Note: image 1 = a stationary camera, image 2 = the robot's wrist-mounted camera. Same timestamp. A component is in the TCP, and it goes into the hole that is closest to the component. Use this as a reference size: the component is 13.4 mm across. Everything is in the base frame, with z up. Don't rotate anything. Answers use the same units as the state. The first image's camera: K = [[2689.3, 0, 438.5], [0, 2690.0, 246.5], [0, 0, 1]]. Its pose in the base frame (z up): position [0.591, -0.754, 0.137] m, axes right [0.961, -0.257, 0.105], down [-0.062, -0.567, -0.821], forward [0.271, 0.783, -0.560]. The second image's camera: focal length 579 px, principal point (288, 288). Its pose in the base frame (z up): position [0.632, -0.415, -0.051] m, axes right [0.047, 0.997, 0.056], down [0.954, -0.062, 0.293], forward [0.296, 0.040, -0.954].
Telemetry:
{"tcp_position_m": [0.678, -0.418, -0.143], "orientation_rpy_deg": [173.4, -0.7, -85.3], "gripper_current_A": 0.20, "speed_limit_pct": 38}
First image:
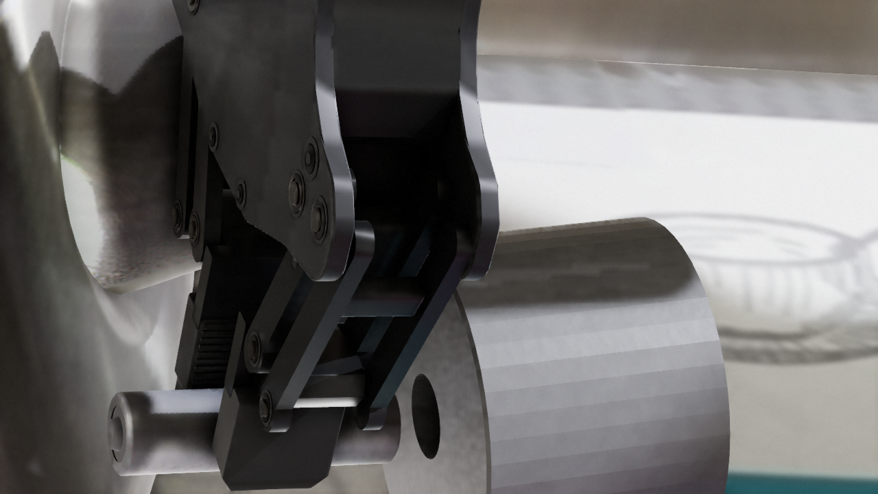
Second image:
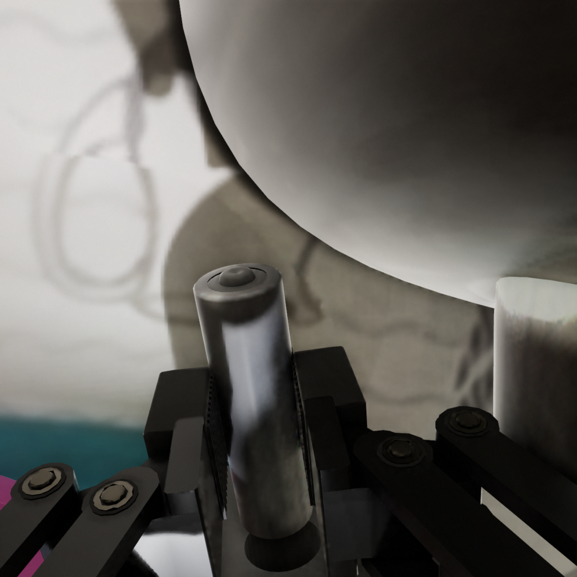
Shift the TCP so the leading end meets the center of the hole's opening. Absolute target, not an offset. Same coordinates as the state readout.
[0.685, -0.417, -0.143]
